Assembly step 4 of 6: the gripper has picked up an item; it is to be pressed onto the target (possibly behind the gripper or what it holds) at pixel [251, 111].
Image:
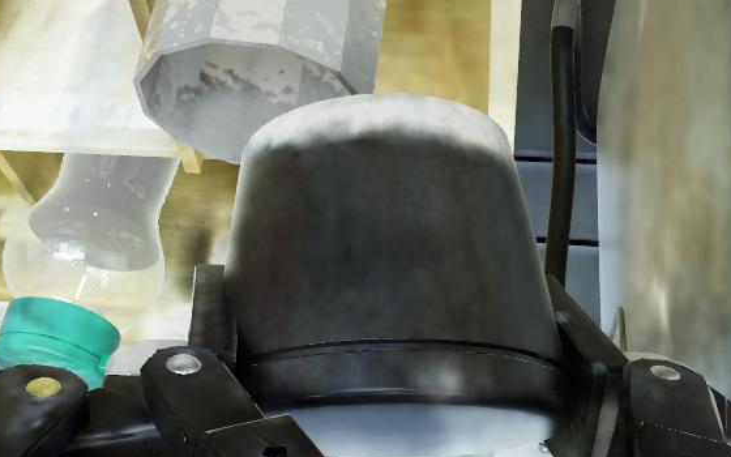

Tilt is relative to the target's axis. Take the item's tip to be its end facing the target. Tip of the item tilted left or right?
Left
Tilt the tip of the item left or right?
Right
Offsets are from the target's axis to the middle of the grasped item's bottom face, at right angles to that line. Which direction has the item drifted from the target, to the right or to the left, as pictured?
It has drifted to the right.
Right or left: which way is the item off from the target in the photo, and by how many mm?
Right, 25.2 mm
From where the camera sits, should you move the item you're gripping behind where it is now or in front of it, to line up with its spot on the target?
Behind
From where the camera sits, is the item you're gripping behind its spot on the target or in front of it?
In front
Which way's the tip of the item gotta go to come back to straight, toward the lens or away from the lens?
Away
